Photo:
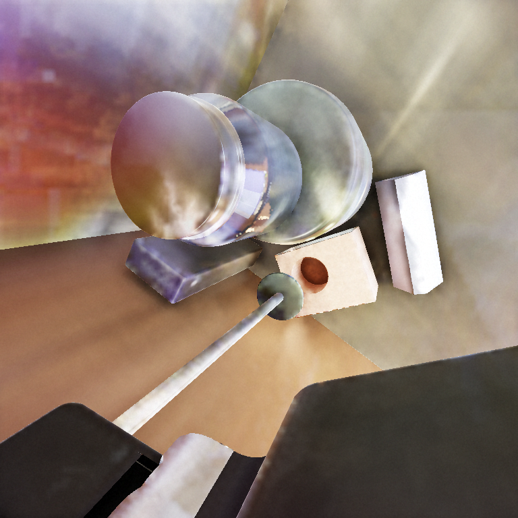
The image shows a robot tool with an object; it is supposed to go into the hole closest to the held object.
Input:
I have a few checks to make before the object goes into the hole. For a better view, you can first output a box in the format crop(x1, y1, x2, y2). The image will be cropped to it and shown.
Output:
crop(140, 190, 350, 400)
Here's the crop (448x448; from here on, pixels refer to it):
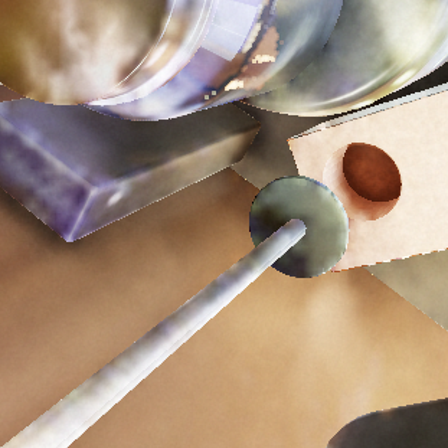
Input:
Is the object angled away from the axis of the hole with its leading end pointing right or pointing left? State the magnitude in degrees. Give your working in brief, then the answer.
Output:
Leading end at [299, 225]
50 mm back along its center line: [206, 303]
If it were straight, that would be at [207, 305]
The difference has a component of 1.1 px left
At about 5.06 px/mm, that's 1.1 / 5.06 = 0.2 mm
Its back end leans asin(0.2 / 50) = 0° that way
Answer: 0°
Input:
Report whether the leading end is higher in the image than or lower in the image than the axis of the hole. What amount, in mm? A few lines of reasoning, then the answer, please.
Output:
Leading end at [299, 225], hole at [361, 182]
Gap along the axis ≈ 79.1 mm
Pushed straight in, it lands at [371, 162]
Its miss has a component of 20.8 px up in the image
Scale that way ≈ 2.71 px/mm
Offset = 20.8 / 2.71 = 7.7 mm
Answer: 7.7 mm higher
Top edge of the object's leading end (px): [299, 174]
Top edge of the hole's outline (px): [362, 142]
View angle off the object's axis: 26°
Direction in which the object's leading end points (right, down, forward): [0.40, -0.17, 0.90]
